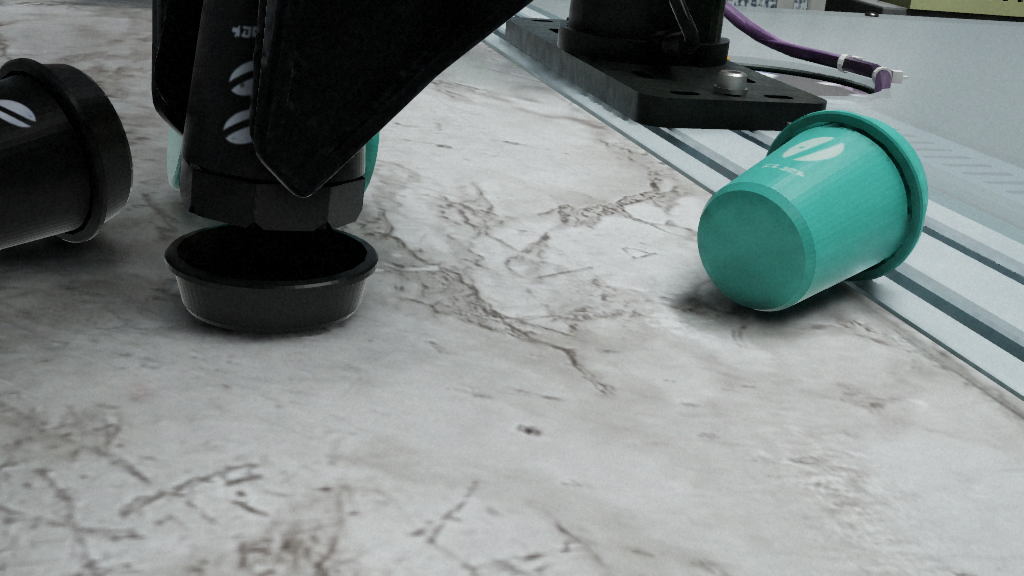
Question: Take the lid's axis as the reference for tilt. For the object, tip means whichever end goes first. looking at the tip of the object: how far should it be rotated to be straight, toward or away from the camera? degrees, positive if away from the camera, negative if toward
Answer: +2°
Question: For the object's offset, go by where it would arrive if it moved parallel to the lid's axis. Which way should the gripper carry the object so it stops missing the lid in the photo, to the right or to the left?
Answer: It should carry it to the right.
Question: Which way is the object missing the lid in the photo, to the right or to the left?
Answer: It's missing it to the left.
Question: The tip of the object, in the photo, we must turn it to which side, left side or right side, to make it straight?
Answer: right
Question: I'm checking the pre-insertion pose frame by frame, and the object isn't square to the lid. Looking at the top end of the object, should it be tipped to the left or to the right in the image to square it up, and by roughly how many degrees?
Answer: To the left, about 4°
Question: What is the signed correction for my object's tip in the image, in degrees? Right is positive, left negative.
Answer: 4°
